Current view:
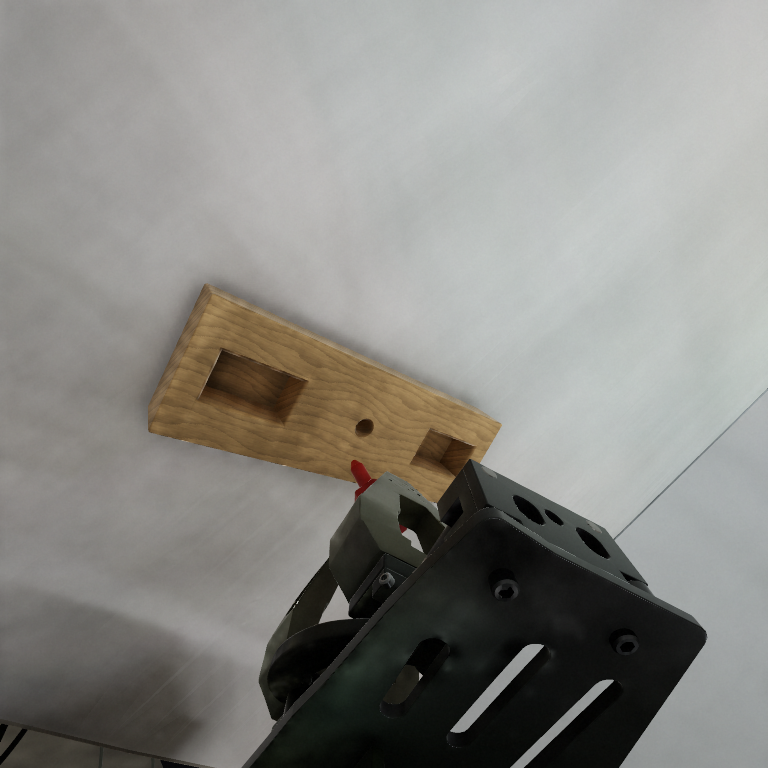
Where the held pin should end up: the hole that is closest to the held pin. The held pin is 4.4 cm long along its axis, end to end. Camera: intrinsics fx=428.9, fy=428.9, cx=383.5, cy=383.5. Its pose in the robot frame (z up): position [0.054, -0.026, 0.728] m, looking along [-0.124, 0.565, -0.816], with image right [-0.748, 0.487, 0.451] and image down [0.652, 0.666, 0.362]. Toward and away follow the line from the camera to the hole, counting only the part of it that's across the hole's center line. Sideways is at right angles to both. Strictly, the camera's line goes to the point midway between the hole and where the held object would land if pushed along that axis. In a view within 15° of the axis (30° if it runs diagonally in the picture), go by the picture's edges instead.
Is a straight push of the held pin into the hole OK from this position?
Not yet. Swing the held pin's rear end 6° right and 6° to the near side, pivoting on its leading end. Move the held pin 15.3 mm right and 1.7 mm to the near side. Then guide it straight in.
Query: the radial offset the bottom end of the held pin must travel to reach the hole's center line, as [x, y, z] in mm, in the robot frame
[-15.3, -1.4, 0.0]
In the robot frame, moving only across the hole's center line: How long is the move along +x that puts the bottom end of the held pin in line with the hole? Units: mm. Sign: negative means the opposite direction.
-15.3
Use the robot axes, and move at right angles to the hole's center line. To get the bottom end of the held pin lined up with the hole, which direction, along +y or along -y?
-y
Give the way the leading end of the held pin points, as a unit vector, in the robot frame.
[-0.11, -0.11, -0.99]
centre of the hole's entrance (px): (364, 428)
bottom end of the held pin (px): (353, 461)
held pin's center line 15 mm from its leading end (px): (365, 482)
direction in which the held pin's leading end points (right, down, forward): [-0.42, -0.50, 0.76]
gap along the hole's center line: 13.1 mm
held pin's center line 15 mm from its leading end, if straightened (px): (366, 478)
